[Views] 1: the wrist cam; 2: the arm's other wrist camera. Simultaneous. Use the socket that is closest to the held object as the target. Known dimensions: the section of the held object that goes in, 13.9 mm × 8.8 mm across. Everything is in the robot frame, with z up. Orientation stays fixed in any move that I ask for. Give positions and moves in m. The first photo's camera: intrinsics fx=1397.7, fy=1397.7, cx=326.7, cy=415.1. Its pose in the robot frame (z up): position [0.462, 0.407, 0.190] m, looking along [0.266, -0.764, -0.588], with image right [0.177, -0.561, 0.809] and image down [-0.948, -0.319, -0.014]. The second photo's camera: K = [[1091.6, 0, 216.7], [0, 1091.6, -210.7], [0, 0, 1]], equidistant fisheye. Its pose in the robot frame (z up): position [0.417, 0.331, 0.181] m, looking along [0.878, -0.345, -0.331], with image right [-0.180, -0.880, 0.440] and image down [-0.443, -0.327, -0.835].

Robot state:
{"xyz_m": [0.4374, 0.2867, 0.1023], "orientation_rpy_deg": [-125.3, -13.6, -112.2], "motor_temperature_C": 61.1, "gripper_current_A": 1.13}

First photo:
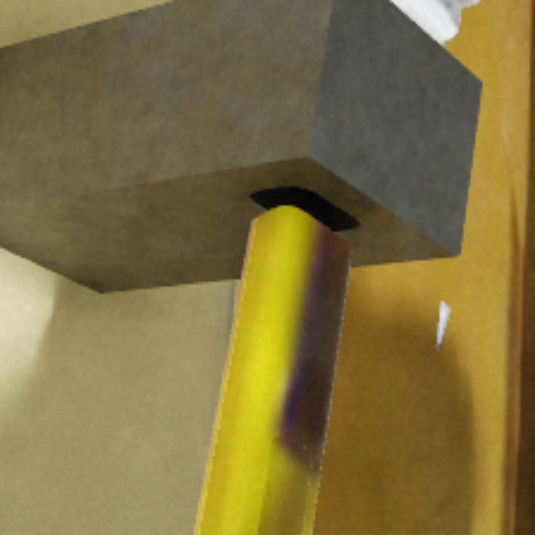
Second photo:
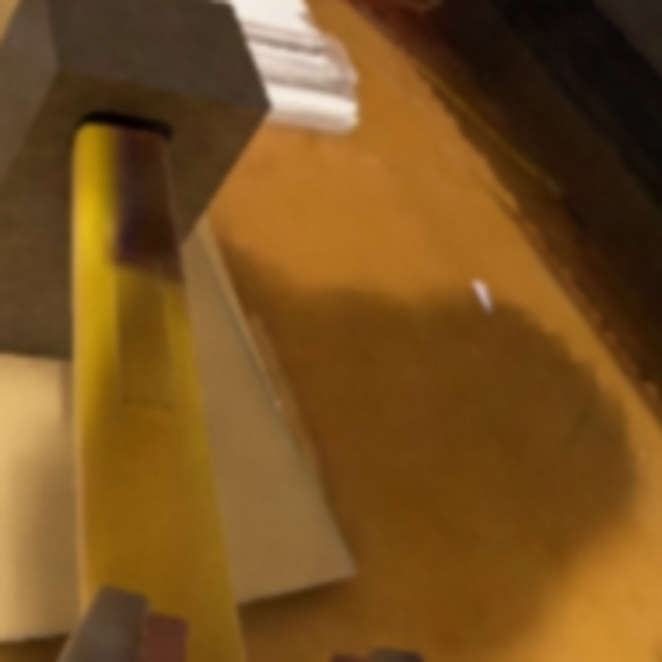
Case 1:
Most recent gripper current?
1.13 A
